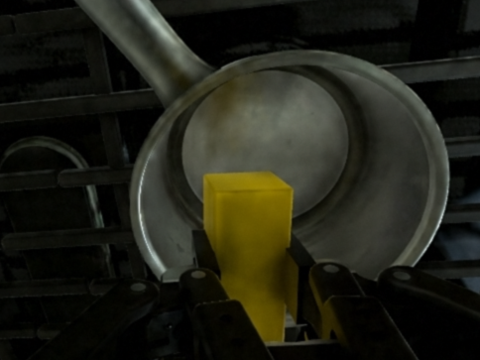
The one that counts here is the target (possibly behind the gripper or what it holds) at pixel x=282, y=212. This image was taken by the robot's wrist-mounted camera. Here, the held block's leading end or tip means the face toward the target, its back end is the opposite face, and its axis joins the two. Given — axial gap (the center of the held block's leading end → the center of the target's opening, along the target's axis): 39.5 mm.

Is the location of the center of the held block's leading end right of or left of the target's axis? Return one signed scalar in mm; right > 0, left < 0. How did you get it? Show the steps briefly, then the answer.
Leading end at (235, 261), target at (282, 212)
Gap along the axis ≈ 39.5 mm
Pushed straight in, it lands at (230, 213)
Its miss has a component of 50.8 px left
Scale that way ≈ 2.03 px/mm
Offset = 50.8 / 2.03 = 25.0 mm
Answer: -25.0
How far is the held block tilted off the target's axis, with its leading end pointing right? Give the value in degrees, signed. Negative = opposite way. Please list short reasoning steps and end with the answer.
Leading end at (235, 261)
20 mm back along its center line: (246, 282)
If it were straight, that would be at (238, 292)
The difference has a component of 9.4 px right
At about 2.63 px/mm, that's 9.4 / 2.63 = 3.6 mm
Its back end leans asin(3.6 / 20) = 10° that way, so its leading end points left
Answer: -10
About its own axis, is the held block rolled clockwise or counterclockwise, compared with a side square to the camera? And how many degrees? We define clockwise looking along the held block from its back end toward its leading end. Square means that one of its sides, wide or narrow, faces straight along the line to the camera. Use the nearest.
clockwise, 25°
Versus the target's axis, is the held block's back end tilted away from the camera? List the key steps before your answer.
If it were straight, the held block would be seen about 37° from end-on
It's seen about 27° from end-on
Its back end leans 37 - 27 = 10° toward the camera, so its leading end points away from the camera
Answer: no
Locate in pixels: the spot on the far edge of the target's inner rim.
(299, 315)
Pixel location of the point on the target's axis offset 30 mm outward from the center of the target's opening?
(293, 247)
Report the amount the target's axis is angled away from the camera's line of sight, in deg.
32°
